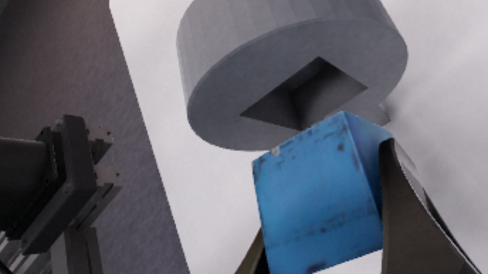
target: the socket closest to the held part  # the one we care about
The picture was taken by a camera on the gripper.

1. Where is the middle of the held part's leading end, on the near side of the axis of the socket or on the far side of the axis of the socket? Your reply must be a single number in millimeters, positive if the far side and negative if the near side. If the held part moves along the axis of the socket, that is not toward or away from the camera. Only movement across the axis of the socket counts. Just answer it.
-8.1

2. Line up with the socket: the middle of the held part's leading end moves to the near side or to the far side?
far side

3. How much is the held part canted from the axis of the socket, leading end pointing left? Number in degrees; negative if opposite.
-4

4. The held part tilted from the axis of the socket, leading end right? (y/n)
yes
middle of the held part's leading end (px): (326, 144)
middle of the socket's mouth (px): (308, 100)
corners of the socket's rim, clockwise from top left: (238, 115), (318, 55), (368, 87), (302, 131)
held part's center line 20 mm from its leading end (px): (338, 185)
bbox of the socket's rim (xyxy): [238, 55, 368, 131]
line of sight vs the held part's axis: 70 degrees
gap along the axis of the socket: 30.2 mm
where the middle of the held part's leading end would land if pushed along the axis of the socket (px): (306, 93)
